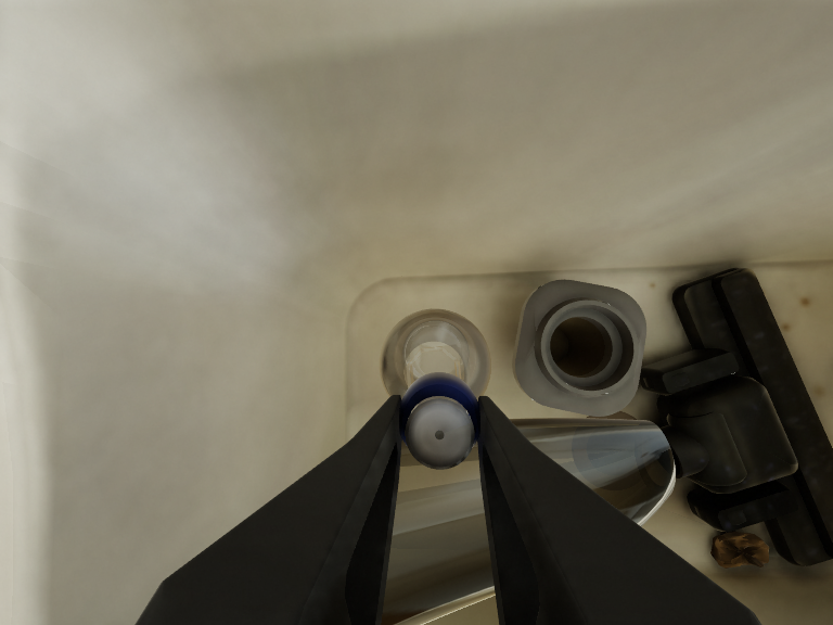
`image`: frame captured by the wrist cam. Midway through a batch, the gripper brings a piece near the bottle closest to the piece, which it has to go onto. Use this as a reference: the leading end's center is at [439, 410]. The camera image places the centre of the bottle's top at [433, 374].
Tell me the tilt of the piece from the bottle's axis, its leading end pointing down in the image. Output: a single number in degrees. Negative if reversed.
0
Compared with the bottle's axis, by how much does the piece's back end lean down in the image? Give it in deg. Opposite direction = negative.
0
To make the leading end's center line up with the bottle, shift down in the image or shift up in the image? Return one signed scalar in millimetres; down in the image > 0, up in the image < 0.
-11.6
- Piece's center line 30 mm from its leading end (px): [439, 434]
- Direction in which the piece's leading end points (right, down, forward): [0.07, 0.07, 1.00]
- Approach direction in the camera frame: [0.06, 0.08, 1.00]
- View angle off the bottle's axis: 6 deg
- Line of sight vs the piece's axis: 12 deg
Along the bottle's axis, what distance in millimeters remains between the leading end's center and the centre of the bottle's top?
Unclear when looking along the axis: roughly 0 to 12 mm. A look from the side would settle it.
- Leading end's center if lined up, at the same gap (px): [433, 376]
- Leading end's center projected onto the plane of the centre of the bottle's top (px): [439, 407]
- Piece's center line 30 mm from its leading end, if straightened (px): [440, 434]
